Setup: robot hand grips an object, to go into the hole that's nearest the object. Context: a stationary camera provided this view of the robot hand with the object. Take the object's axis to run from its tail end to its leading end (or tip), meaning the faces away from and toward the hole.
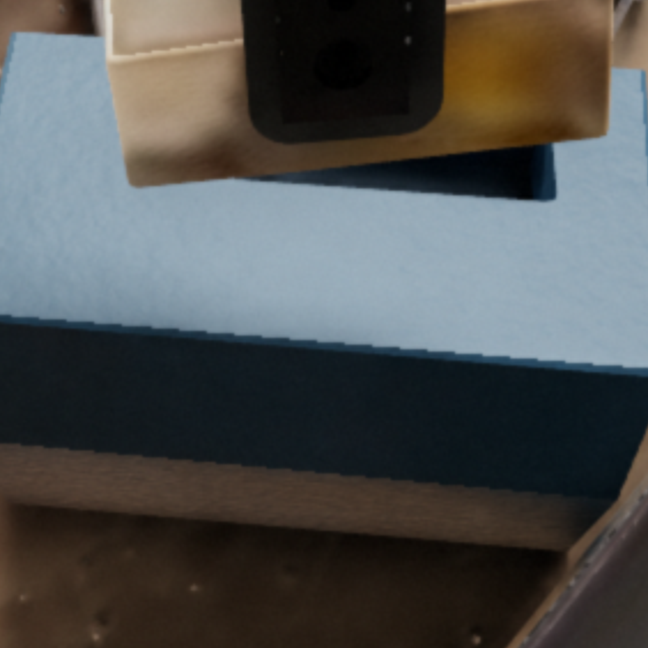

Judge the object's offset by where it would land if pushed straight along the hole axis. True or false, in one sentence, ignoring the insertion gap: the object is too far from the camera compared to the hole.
False, it is not too far from the camera.
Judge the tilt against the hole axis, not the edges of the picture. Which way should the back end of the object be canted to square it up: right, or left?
It should be canted right.
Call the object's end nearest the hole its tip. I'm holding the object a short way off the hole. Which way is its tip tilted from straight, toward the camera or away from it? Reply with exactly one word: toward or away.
toward
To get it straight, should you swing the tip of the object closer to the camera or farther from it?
farther
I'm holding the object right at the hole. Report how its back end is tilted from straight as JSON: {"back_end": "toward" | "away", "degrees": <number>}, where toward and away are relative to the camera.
{"back_end": "away", "degrees": 4.3}
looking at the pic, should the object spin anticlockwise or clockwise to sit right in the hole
clockwise
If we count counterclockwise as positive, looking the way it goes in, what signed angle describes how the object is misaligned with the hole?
2.5°
